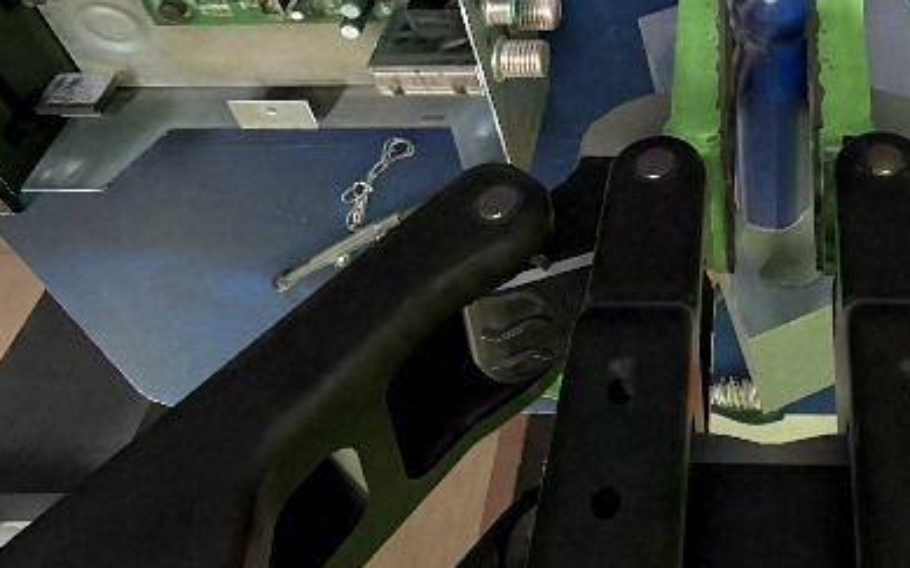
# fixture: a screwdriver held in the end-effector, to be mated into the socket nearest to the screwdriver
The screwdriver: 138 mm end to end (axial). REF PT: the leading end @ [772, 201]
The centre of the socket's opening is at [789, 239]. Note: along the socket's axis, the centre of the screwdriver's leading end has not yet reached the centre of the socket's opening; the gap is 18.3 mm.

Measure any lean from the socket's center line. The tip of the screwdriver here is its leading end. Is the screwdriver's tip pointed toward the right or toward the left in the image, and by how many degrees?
Toward the left, 5°

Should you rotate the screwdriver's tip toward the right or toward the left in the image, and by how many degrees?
Toward the right, 5°

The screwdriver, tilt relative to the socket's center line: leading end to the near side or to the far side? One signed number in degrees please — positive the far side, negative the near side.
0

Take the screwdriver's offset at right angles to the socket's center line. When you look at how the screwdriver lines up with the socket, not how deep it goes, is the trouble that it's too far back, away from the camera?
No
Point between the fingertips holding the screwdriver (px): [772, 23]
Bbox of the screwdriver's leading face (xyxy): [735, 168, 809, 235]
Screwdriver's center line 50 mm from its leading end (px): [770, 16]
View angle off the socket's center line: 30°
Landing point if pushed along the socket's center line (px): [780, 253]
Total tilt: 5°
